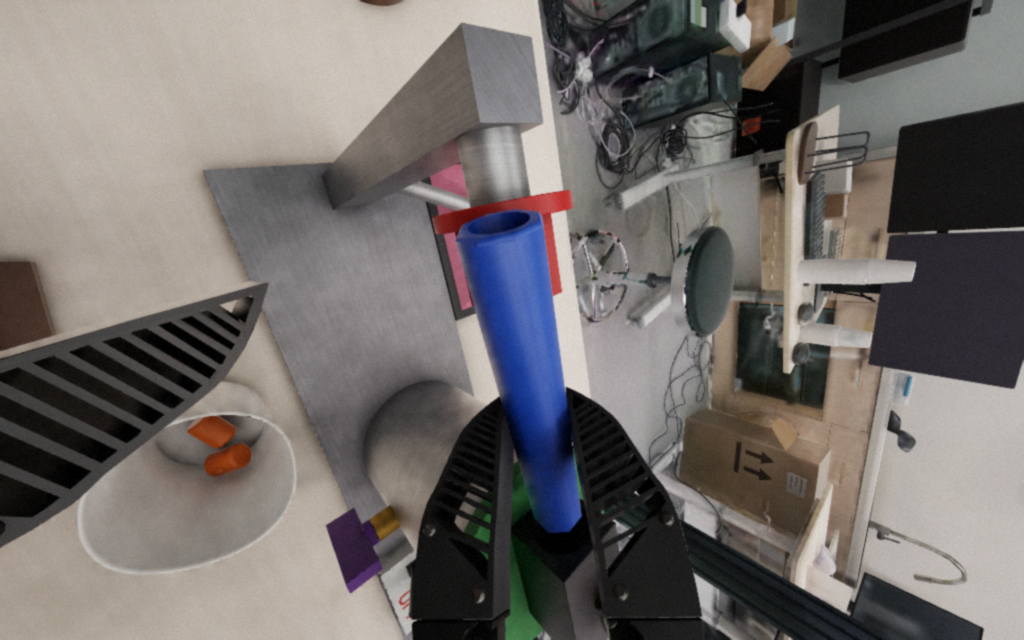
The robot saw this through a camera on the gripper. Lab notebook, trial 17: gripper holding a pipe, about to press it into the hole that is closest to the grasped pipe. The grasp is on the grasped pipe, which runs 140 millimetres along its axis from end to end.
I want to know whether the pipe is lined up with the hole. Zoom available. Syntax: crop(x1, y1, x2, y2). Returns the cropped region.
crop(430, 310, 700, 580)
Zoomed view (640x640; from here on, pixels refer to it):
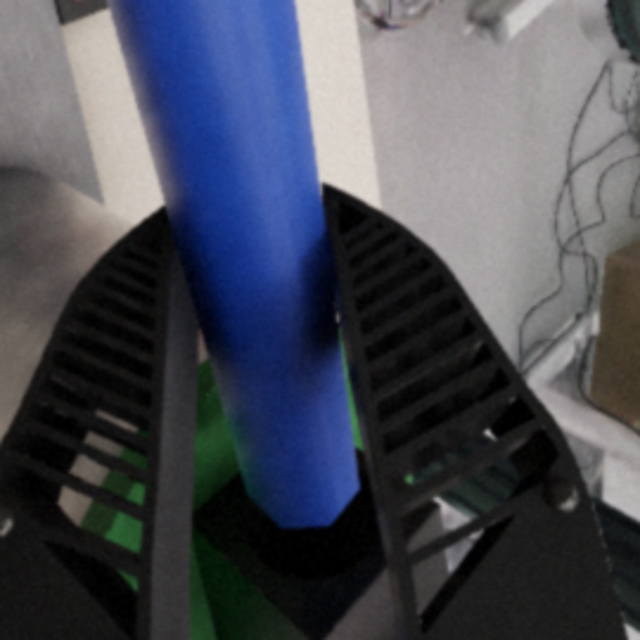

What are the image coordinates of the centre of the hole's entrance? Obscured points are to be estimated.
(310, 511)

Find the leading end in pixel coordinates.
(302, 471)

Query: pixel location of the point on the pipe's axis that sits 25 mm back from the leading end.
(287, 401)

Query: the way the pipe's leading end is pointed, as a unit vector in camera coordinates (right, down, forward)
[0.18, 0.82, 0.54]

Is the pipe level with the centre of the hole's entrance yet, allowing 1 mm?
No

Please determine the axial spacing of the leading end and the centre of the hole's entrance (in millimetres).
13.7

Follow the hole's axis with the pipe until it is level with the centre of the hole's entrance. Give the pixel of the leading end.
(311, 522)

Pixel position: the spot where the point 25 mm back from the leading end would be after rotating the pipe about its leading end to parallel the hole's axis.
(284, 373)

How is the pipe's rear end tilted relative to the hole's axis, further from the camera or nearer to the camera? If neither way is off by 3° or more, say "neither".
Nearer

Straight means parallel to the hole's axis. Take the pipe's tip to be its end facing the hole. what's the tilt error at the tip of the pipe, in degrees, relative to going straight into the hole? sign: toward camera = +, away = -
-15°

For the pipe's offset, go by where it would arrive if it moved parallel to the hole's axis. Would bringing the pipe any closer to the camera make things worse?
Yes
